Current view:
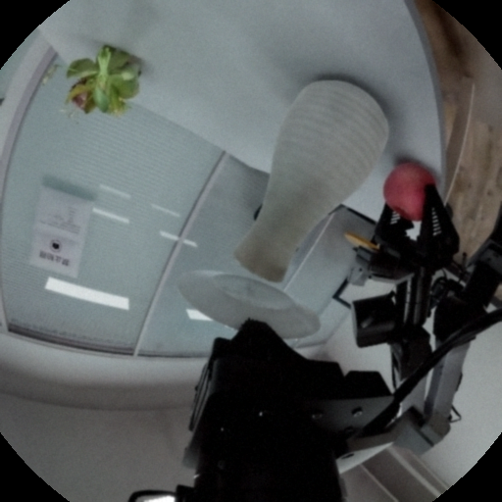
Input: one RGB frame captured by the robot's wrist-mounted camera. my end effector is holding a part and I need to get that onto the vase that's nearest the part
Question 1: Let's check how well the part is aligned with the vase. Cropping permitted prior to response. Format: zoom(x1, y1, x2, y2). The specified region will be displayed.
zoom(180, 240, 320, 380)
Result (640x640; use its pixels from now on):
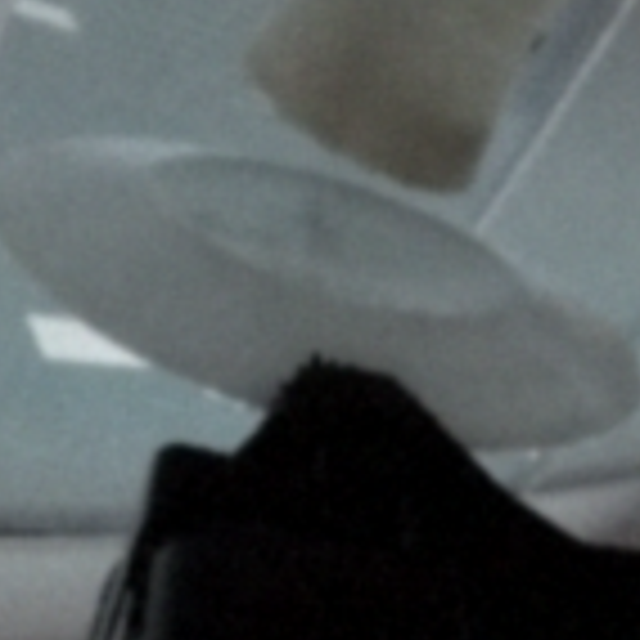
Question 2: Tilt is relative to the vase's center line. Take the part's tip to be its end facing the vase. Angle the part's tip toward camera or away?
toward
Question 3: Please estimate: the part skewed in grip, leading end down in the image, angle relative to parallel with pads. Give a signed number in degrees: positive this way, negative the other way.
-79
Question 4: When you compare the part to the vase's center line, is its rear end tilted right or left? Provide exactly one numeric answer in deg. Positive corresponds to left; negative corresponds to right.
-13
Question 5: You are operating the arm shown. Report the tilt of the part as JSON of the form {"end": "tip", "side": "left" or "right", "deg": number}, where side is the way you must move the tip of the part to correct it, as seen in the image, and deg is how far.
{"end": "tip", "side": "right", "deg": 13}
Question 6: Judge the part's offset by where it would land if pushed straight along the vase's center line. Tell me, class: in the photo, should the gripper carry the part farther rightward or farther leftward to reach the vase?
It should carry it farther leftward.
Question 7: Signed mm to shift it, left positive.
9 mm
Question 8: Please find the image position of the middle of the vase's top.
(355, 118)
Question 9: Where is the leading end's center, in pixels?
(336, 225)
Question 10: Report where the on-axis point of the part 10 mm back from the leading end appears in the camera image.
(323, 264)
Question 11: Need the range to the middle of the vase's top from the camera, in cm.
21.5 cm
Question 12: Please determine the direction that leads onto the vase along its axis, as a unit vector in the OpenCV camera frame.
[0.49, -0.84, -0.23]
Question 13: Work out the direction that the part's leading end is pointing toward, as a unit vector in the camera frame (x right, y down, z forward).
[0.30, -0.95, -0.11]
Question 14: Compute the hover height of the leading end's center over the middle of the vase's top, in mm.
25 mm
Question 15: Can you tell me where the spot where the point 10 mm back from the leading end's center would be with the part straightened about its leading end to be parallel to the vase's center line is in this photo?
(315, 259)
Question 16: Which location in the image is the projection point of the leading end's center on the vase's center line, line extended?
(301, 206)
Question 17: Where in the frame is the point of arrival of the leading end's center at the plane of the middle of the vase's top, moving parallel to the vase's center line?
(391, 137)
